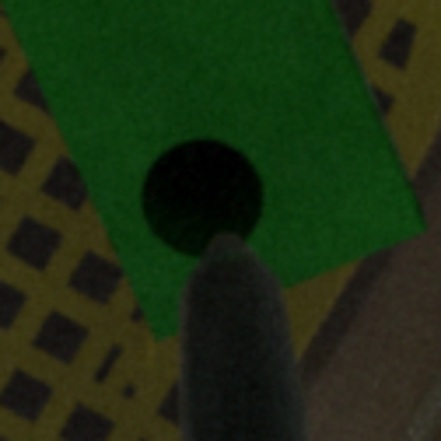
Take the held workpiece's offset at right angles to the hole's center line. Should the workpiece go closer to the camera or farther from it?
Closer
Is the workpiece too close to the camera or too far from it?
Too far
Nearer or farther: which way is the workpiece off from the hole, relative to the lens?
Farther
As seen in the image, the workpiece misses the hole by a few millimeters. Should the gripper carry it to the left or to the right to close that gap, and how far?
To the left, 2.2 mm
